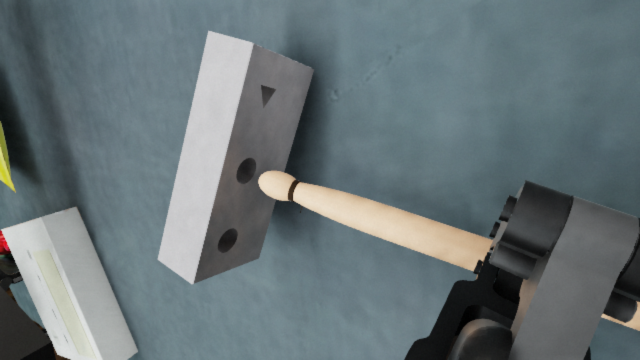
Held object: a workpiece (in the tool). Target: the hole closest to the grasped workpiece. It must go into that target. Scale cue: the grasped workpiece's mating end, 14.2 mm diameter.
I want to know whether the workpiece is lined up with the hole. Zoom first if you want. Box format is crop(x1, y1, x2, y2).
crop(220, 90, 390, 260)
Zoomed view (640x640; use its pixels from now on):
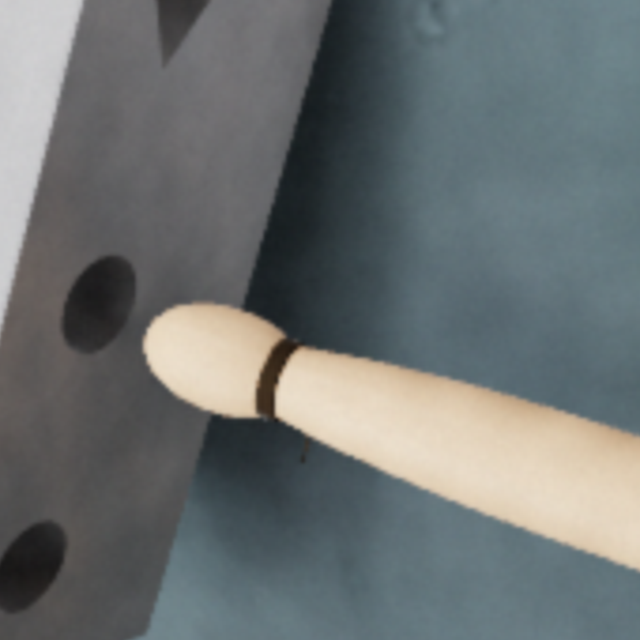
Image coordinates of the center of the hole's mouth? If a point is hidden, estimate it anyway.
(100, 305)
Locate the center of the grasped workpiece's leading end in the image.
(149, 334)
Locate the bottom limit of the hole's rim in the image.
(76, 353)
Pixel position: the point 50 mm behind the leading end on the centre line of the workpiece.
(487, 450)
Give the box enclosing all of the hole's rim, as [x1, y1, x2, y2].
[61, 255, 136, 354]
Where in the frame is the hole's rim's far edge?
(128, 318)
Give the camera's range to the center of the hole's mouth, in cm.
20.2 cm
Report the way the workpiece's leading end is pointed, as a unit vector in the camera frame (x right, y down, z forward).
[-0.91, -0.30, 0.28]
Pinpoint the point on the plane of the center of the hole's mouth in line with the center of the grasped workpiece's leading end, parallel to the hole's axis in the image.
(87, 304)
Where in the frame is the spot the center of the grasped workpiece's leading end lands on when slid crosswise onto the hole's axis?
(161, 334)
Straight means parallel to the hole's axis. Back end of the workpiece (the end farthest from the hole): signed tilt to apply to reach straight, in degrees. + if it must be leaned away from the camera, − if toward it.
-8.9°
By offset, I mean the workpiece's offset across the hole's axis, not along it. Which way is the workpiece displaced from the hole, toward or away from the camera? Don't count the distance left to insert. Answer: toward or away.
toward
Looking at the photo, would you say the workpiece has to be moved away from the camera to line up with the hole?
Yes
